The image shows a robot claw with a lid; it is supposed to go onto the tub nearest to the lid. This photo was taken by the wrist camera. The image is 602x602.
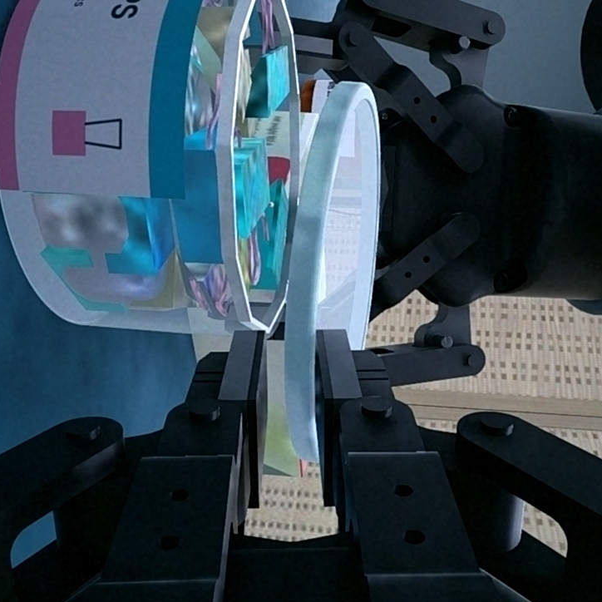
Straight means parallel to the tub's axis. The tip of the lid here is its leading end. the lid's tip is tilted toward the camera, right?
no

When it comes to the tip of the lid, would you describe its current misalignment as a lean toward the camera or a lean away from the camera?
Away

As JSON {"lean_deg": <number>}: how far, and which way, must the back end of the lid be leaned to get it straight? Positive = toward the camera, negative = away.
{"lean_deg": -4}

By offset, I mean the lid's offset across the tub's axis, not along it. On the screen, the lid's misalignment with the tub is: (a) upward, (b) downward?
(b) downward

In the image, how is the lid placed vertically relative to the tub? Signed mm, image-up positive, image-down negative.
-30.0 mm

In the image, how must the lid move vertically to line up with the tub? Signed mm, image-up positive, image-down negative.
+30.0 mm

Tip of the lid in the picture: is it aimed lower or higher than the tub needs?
higher
